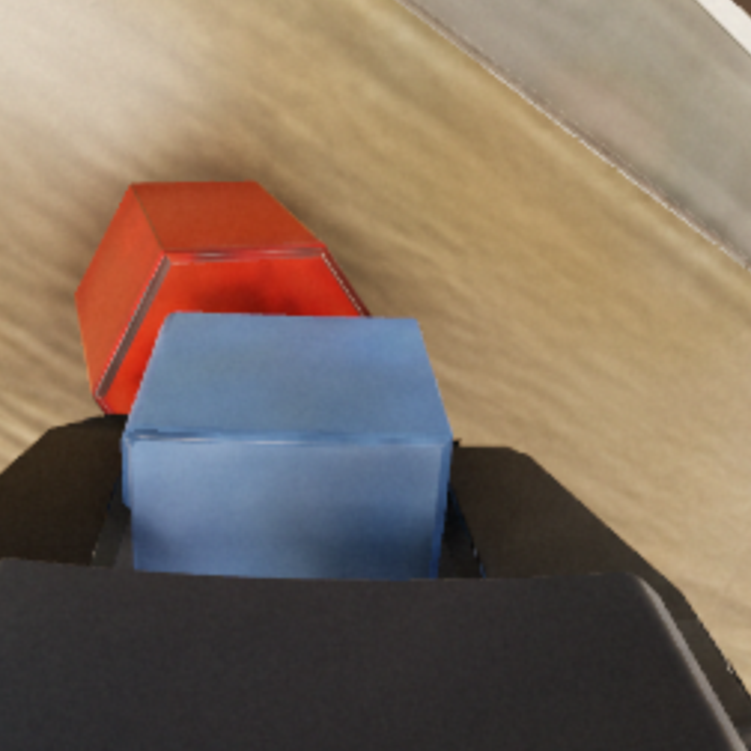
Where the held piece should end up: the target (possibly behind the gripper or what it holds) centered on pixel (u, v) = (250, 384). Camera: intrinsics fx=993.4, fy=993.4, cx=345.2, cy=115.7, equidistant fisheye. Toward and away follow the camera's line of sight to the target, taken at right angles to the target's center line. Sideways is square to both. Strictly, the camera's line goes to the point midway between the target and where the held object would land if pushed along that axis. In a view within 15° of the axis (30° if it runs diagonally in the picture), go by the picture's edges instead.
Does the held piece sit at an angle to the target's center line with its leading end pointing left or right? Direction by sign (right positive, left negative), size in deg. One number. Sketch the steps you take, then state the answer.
Leading end at (286,433)
20 mm back along its center line: (285,525)
If it were straight, that would be at (338,521)
The difference has a component of 47.2 px left
At about 10.23 px/mm, that's 47.2 / 10.23 = 4.6 mm
Its rear end leans asin(4.6 / 20) = 13° that way, so its leading end points right
=> 13
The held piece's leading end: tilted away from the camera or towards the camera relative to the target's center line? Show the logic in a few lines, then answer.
Leading end at (286,433)
20 mm back along its center line: (285,525)
If it were straight, that would be at (338,521)
The difference has a component of 18.0 px towards the camera
At about 8.24 px/mm, that's 18.0 / 8.24 = 2.2 mm
Its rear end leans asin(2.2 / 20) = 6° that way, so its leading end points away from the camera
=> Away
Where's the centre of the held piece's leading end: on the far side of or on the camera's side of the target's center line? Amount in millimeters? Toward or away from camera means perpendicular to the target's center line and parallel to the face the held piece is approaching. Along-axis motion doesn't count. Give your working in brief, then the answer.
Leading end at (286,433), target at (250,384)
Gap along the axis ≈ 18.3 mm
Pushed straight on, it lands at (251,373)
Its miss has a component of 10.0 px towards the camera
Scale that way ≈ 6.75 px/mm
Offset = 10.0 / 6.75 = 1.5 mm
=> 1.5 mm to the camera's side
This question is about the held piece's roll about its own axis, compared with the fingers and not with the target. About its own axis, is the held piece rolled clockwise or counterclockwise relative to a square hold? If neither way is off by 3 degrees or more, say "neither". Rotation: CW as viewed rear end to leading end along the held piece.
neither
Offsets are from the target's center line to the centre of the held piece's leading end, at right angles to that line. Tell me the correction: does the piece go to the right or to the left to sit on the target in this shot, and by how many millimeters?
To the left, 0.8 millimeters
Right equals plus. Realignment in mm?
-0.8 mm
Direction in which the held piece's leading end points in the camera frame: [-0.05, -0.15, 0.99]
